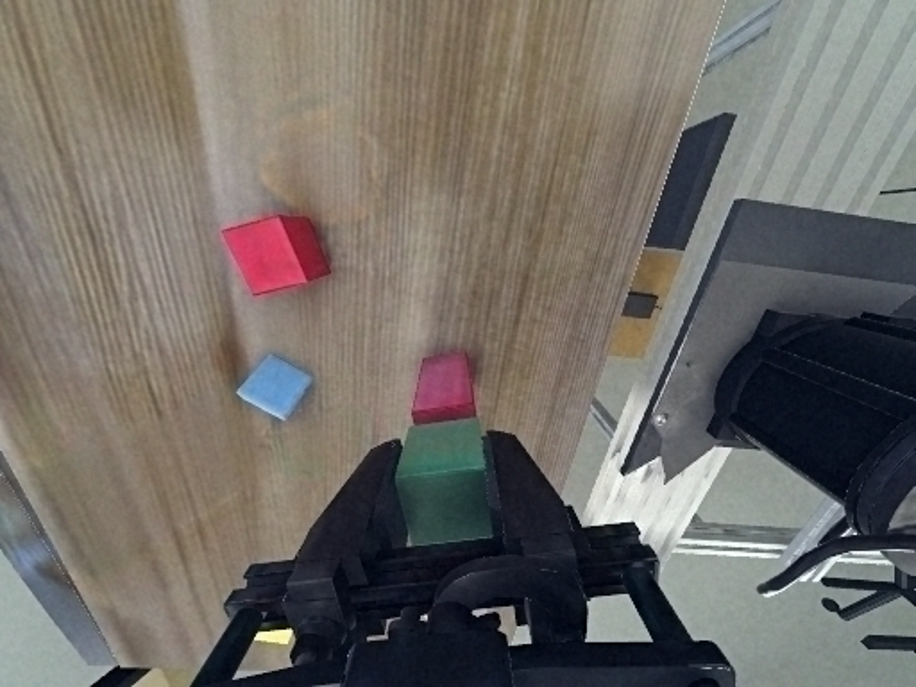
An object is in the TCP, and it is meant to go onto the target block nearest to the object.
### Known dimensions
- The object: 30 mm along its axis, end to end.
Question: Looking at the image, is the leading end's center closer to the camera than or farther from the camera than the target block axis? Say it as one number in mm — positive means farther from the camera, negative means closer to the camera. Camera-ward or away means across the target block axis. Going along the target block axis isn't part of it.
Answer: -1.0
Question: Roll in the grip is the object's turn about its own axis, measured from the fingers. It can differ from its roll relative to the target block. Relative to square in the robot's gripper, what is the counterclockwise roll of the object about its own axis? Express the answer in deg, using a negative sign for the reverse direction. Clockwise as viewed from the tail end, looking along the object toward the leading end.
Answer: 1
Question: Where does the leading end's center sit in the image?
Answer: (448, 450)
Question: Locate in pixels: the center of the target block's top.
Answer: (448, 435)
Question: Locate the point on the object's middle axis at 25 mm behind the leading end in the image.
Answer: (447, 497)
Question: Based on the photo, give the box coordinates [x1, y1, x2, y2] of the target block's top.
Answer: [410, 403, 483, 464]
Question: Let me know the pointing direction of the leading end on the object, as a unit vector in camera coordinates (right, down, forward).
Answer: [-0.01, -0.29, 0.96]
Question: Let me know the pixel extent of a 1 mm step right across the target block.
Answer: 2.2
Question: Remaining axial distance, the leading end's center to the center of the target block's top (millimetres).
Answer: 11.1 mm
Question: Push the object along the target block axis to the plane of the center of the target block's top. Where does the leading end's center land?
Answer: (448, 433)
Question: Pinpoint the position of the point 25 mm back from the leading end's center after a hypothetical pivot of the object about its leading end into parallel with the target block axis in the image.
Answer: (448, 502)
